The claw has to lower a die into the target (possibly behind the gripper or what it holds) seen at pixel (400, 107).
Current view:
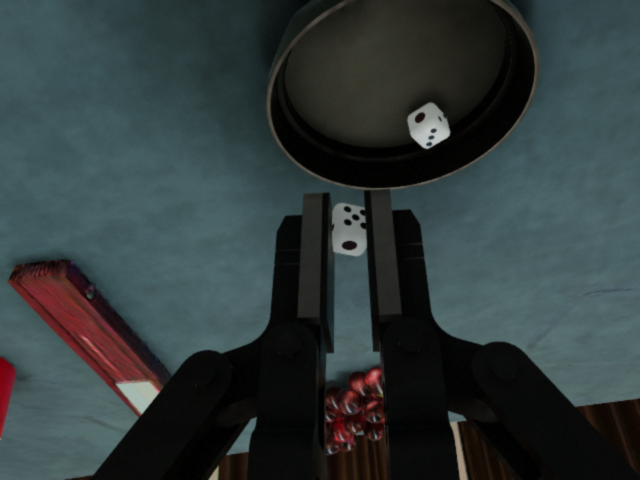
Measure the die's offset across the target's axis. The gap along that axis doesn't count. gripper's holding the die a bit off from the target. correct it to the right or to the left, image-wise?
to the right
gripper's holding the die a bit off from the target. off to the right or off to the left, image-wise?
to the left
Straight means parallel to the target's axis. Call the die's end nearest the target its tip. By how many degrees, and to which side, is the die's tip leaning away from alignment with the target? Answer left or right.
4 degrees, right
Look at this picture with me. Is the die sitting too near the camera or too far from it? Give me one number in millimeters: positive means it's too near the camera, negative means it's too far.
-3.6 mm
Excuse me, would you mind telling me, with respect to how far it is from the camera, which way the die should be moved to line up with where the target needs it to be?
Nearer the camera
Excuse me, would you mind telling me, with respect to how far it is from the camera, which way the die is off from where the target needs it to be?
Too far from the camera
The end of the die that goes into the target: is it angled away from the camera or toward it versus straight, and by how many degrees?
Away from the camera, 6°
